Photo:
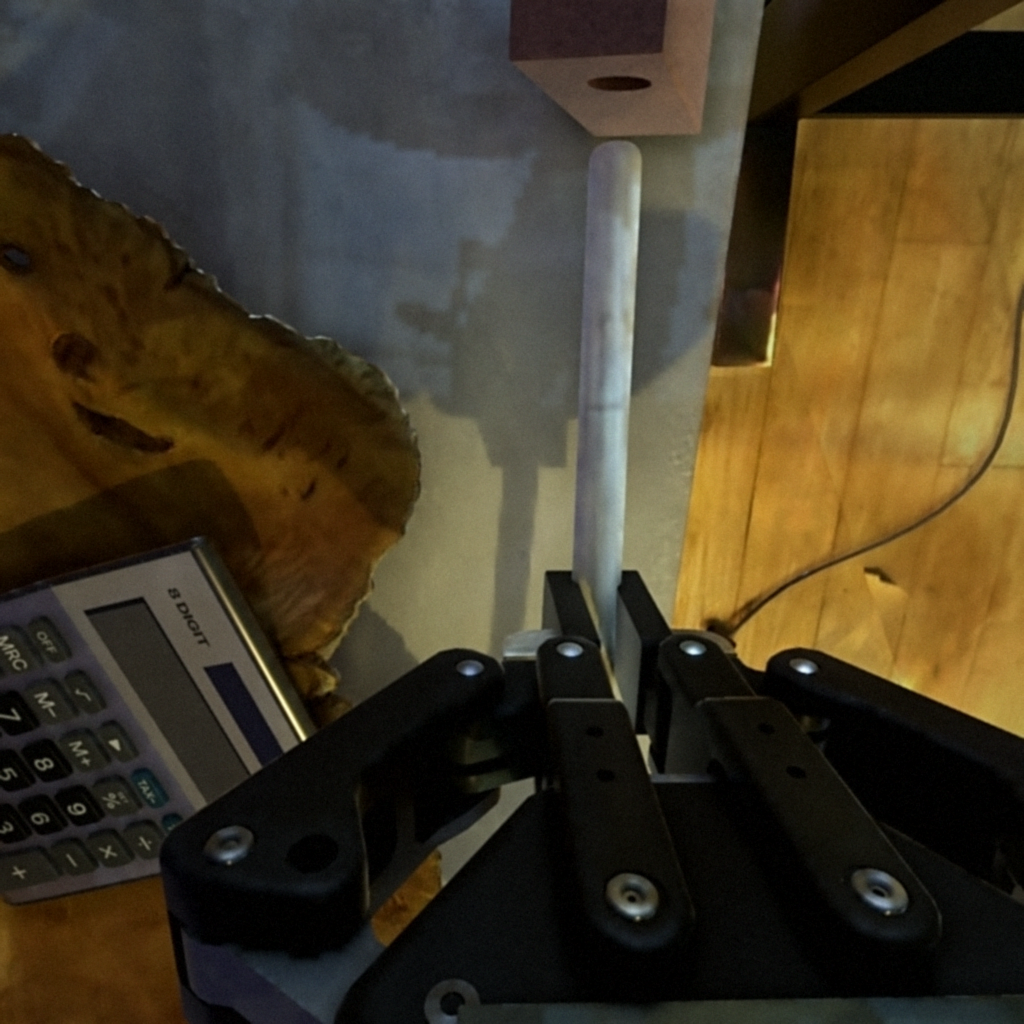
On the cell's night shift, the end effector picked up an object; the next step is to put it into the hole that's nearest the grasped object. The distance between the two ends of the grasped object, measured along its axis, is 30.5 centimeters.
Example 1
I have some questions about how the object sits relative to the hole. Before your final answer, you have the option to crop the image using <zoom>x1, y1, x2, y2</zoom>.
<zoom>480, 50, 760, 330</zoom>
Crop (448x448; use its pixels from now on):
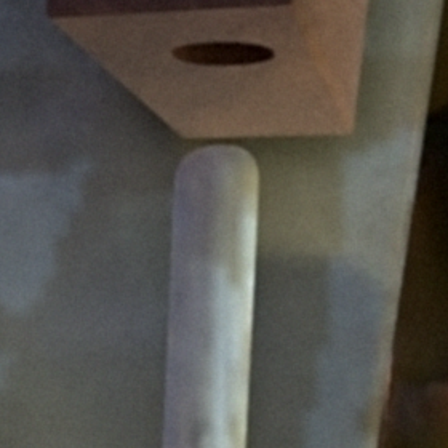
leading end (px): (218, 148)
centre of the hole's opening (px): (222, 54)
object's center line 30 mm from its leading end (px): (209, 382)
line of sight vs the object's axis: 71°
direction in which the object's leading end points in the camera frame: [0.02, -0.99, -0.15]
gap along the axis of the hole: 10.5 mm
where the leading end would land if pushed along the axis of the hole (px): (225, 59)
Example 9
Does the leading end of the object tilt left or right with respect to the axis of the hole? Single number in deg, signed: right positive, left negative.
-3
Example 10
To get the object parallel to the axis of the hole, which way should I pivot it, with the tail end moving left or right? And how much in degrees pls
left, 3°
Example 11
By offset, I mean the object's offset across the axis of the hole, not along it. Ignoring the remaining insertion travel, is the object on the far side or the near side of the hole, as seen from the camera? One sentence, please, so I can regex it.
It is on the far side.
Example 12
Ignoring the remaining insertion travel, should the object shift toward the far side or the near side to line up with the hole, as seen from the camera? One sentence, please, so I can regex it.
It should shift toward the near side.
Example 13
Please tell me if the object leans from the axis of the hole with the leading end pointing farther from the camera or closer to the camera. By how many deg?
farther, 9°
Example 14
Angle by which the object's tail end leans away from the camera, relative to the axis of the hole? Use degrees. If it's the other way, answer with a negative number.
-9
